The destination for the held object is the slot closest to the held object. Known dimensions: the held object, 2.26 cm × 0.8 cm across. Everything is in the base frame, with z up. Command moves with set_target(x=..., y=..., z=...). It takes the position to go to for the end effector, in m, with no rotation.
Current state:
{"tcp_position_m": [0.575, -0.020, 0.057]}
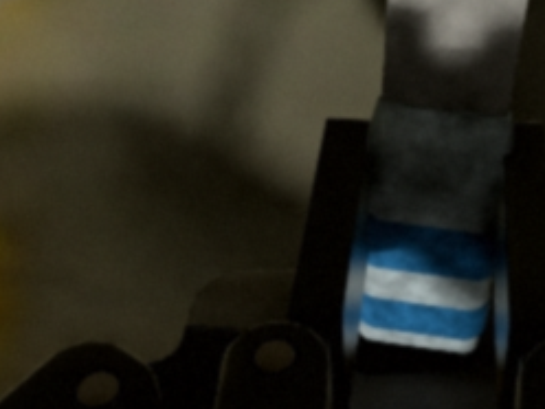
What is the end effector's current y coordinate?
-0.020
